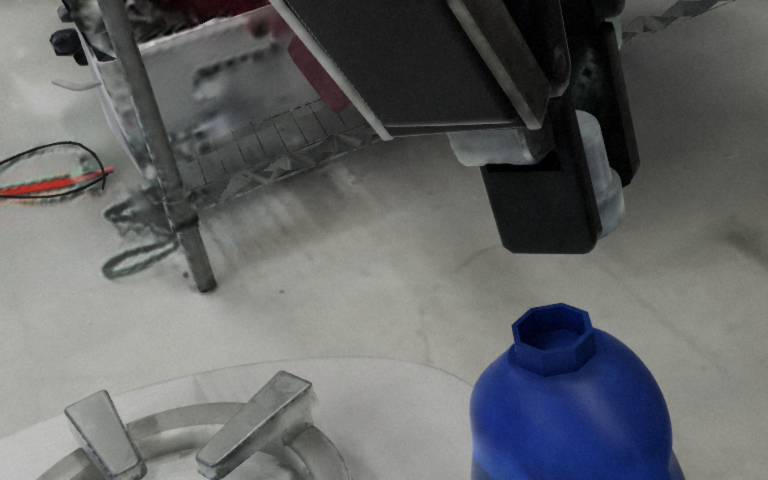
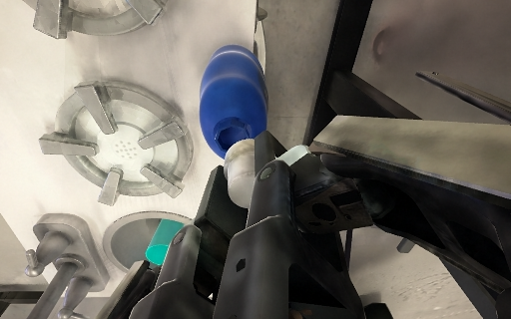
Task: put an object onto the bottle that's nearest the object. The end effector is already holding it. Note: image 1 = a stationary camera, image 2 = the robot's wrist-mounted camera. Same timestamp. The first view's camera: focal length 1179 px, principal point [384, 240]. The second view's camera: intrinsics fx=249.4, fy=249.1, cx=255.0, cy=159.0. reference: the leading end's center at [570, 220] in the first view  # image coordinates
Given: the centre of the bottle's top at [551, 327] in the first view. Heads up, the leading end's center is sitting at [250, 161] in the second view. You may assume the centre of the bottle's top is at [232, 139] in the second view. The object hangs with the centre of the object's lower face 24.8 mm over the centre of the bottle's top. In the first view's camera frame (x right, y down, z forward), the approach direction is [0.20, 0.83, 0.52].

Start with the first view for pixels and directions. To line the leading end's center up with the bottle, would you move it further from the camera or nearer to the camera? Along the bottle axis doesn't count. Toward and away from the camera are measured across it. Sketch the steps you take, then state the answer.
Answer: The first view: leading end at [570, 220], bottle at [551, 327]
The second view: leading end at [250, 161], bottle at [232, 139]
Let g be the gap along the axis, d the offset away from the first view's camera, and s the offset to the right in the first view
s ≈ 8.0 mm
In the first view it looks 23.3 mm out along the axis: 0.8 g + 0.6 d - 0.01 s = 23.3
In the second view it looks 9.5 mm out along the axis: 0.49 g - 0.82 d + 0.28 s = 9.5
Solving: g = 24.8 mm, d = 5.9 mm
Answer: nearer
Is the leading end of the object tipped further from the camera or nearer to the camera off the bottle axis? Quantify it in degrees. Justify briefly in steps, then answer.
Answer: Leading end at [570, 220]
10 mm back along its center line: [564, 181]
If it were straight, that would be at [564, 182]
The difference has a component of 0.3 px further from the camera
At about 2.27 px/mm, that's 0.3 / 2.27 = 0.1 mm
Its tail end leans asin(0.1 / 10) = 1° that way, so its leading end points nearer to the camera
Answer: nearer, 1°
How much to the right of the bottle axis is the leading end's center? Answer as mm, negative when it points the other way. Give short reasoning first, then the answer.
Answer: Leading end at [570, 220], bottle at [551, 327]
Gap along the axis ≈ 24.8 mm
Pushed straight on, it lands at [583, 307]
Its miss has a component of 34.3 px to the right
Scale that way ≈ 4.29 px/mm
Offset = 34.3 / 4.29 = 8.0 mm
Answer: +8.0
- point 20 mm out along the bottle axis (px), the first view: [540, 257]
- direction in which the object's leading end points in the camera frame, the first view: [0.21, 0.84, 0.51]
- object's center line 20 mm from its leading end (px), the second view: [251, 187]
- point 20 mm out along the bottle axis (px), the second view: [230, 159]
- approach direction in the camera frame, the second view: [-0.04, -0.55, 0.83]
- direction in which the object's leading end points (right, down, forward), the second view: [-0.04, -0.54, 0.84]
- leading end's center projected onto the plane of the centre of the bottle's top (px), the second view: [249, 136]
